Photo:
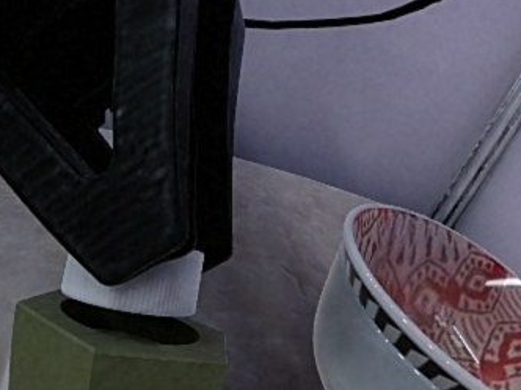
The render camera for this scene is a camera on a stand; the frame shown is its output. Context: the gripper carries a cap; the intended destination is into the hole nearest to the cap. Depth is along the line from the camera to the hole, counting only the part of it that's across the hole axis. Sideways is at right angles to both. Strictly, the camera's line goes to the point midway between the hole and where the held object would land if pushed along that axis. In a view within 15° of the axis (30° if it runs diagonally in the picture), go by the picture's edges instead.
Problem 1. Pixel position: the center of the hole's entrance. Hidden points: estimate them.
(130, 318)
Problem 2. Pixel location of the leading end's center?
(128, 300)
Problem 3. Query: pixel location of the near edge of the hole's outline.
(127, 339)
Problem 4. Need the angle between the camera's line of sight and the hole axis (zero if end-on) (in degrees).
77 degrees
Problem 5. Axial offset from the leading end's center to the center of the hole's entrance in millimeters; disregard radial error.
4 mm
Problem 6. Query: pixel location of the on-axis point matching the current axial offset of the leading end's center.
(134, 300)
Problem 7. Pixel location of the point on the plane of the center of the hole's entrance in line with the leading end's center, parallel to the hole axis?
(123, 319)
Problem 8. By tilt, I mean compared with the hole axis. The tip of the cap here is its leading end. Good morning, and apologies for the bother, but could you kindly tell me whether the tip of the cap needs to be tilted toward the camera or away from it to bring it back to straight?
Away
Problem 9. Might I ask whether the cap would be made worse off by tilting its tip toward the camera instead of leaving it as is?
Yes
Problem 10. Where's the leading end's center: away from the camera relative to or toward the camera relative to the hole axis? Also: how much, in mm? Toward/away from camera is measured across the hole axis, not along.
Toward, 2 mm
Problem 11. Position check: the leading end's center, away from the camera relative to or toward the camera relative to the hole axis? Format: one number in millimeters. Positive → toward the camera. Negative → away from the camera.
2
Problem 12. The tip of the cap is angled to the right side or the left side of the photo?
It is angled to the right side.
